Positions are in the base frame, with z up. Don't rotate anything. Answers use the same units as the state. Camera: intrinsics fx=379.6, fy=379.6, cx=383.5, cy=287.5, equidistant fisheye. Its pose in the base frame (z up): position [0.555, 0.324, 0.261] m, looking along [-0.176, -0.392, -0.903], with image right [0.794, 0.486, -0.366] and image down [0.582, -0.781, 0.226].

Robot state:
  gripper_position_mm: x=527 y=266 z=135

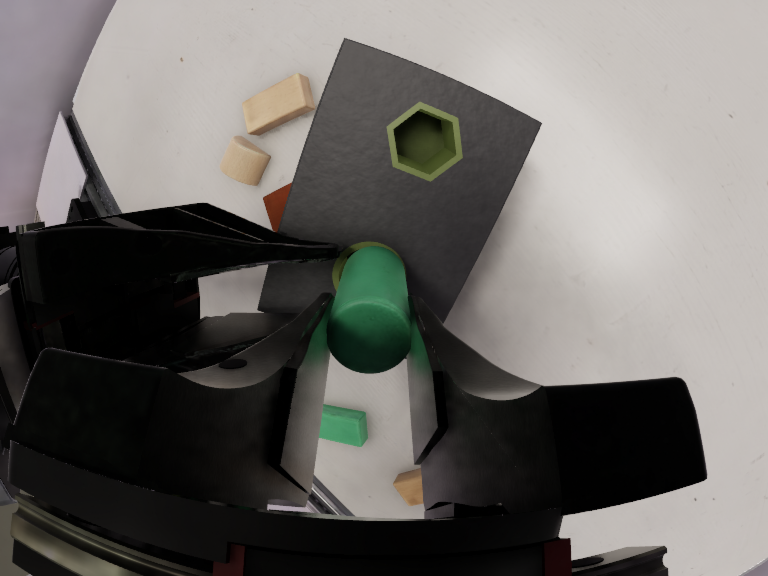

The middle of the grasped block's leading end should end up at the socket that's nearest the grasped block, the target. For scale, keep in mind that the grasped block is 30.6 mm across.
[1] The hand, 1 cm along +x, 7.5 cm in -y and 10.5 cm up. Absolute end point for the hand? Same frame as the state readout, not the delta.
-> x=537 y=191 z=240
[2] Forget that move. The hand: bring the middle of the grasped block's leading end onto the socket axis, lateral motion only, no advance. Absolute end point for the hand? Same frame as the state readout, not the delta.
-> x=527 y=262 z=135
